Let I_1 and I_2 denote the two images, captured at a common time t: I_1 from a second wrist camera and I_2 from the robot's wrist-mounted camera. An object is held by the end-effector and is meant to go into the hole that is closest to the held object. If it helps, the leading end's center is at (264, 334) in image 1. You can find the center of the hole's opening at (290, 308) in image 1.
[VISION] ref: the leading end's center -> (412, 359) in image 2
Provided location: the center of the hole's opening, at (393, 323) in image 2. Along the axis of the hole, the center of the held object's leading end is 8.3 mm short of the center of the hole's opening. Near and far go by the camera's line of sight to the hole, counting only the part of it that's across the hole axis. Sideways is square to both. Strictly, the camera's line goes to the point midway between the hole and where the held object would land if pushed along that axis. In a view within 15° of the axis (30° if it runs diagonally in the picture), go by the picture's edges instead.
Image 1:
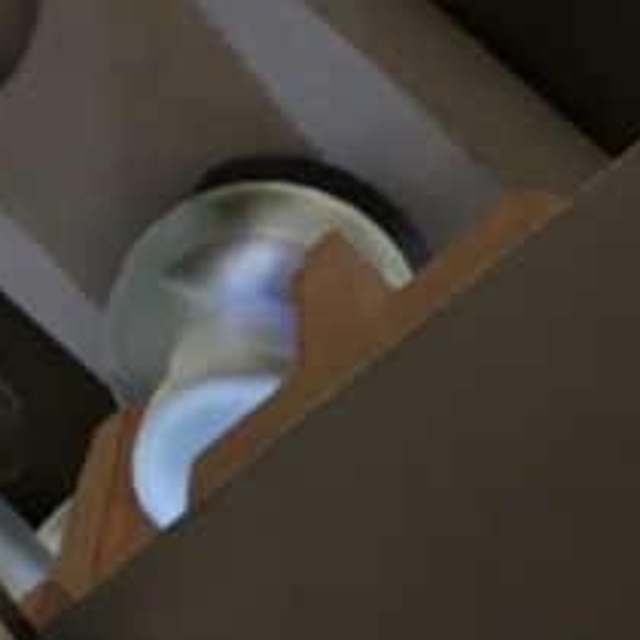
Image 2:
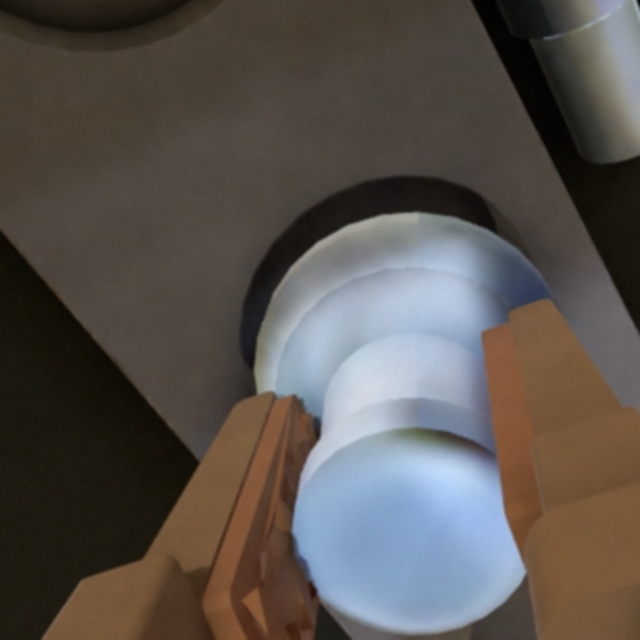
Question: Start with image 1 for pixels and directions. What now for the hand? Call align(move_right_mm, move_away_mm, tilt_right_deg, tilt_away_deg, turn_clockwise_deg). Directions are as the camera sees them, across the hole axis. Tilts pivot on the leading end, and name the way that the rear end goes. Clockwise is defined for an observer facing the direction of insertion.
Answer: align(0.1, 0.5, -12, 14, 0)
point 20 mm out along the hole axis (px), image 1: (221, 385)
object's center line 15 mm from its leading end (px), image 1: (256, 390)
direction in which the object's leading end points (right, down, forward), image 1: [0.12, -0.35, 0.93]
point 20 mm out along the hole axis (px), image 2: (452, 408)
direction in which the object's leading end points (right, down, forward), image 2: [0.02, -0.34, 0.94]
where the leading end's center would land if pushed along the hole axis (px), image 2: (390, 326)
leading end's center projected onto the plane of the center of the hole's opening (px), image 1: (291, 305)
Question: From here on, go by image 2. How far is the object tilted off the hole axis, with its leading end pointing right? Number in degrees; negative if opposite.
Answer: 14
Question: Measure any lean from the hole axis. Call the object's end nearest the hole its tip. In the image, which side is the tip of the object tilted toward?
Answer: Right
